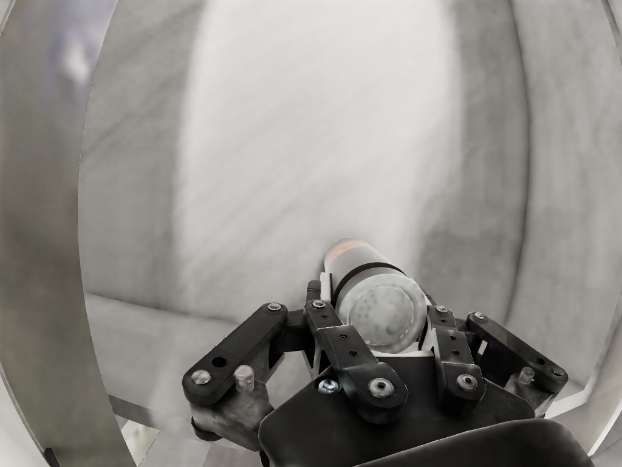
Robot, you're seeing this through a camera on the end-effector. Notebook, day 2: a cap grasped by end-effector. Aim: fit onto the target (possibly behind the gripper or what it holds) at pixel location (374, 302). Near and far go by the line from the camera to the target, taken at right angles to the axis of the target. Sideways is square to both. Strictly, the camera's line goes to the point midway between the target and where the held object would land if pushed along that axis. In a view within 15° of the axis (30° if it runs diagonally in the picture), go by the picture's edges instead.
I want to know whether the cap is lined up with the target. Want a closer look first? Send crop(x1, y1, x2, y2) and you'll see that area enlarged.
crop(310, 230, 460, 380)
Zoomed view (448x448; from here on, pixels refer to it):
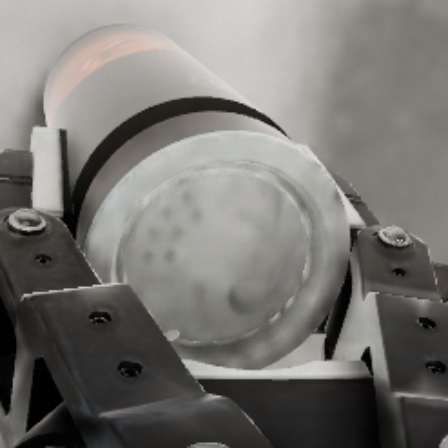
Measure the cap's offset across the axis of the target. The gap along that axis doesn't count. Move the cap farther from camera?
No
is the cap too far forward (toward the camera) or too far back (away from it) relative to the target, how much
too far back, 2.1 mm
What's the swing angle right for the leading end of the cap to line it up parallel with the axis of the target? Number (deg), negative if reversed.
0
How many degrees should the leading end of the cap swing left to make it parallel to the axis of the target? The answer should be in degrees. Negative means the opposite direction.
0
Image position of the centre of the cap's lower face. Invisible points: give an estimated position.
(203, 234)
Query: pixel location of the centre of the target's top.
(193, 217)
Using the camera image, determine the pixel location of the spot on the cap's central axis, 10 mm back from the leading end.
(217, 259)
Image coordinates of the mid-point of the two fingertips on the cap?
(162, 175)
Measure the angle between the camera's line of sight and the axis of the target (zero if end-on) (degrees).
25°
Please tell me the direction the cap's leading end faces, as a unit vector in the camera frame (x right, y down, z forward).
[0.02, -0.12, 0.99]
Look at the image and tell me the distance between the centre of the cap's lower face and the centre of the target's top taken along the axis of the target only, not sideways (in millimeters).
2.9 mm
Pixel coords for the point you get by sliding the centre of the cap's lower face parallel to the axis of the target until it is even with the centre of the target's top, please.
(199, 227)
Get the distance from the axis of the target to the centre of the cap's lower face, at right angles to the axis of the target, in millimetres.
2.1 mm
